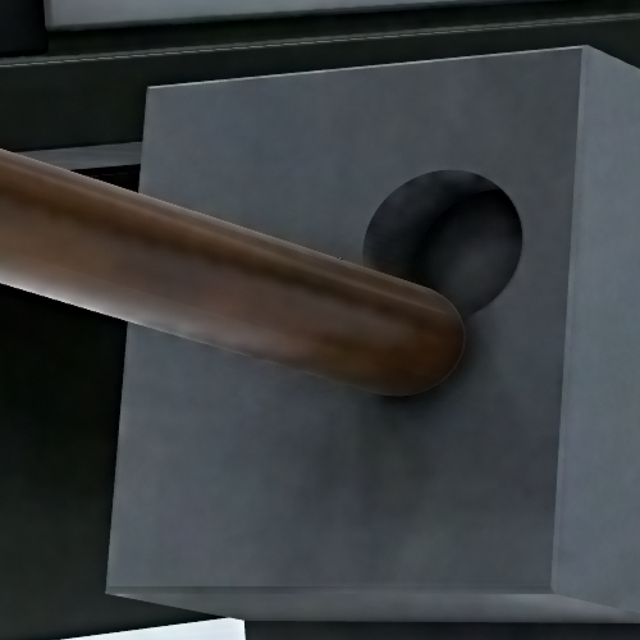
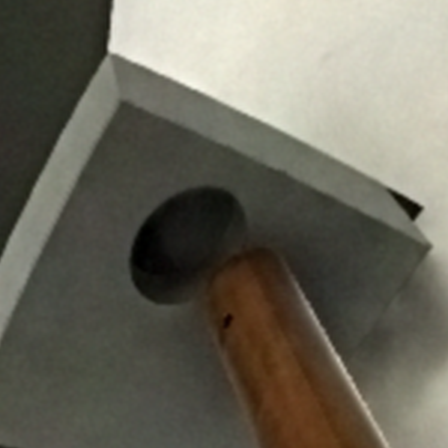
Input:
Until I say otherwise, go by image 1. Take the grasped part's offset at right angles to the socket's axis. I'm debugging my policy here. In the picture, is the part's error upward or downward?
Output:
Downward

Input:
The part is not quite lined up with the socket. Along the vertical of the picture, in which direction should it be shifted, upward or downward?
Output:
Upward
